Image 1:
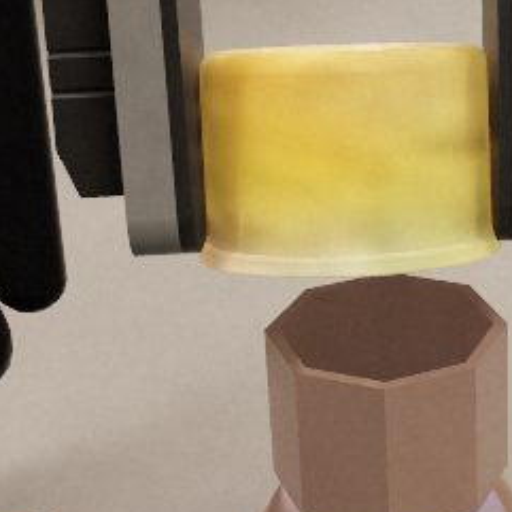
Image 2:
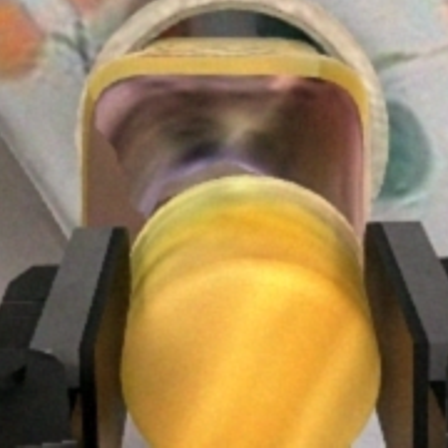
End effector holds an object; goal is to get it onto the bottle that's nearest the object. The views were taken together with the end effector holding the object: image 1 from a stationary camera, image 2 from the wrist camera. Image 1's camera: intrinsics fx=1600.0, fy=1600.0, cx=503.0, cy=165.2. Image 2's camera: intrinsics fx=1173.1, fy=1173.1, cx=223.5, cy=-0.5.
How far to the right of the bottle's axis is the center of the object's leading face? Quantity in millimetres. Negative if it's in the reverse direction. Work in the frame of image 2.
3.5
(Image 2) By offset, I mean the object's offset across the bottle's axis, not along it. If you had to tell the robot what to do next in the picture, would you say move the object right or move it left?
I'd say move it left.
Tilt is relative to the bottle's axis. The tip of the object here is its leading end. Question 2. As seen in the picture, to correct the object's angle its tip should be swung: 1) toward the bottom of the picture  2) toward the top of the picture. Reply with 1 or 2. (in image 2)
1
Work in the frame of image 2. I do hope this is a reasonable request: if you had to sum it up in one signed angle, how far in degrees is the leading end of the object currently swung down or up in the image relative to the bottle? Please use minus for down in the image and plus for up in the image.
+17°
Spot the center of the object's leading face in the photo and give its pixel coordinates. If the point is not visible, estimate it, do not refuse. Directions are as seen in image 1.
[351, 253]
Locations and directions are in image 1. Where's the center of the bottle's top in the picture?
[386, 326]
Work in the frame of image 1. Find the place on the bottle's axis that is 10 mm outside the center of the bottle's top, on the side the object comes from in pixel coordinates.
[384, 245]
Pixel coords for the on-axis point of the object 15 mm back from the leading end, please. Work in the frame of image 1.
[346, 115]
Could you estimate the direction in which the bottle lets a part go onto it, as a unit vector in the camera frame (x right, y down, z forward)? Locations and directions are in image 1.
[0.00, 0.92, 0.39]
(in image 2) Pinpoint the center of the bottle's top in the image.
[221, 270]
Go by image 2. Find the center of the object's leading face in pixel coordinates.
[247, 285]
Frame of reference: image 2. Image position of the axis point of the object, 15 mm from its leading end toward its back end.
[250, 348]
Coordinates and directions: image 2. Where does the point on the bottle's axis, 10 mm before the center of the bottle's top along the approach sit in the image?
[220, 286]
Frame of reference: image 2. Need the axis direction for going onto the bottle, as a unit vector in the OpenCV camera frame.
[0.01, 0.01, 1.00]
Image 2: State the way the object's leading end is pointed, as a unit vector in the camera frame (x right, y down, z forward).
[0.00, -0.28, 0.96]
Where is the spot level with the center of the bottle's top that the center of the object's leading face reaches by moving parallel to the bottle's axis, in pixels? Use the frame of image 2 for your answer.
[246, 270]
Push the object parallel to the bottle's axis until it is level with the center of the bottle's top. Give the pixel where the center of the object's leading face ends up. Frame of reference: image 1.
[354, 327]
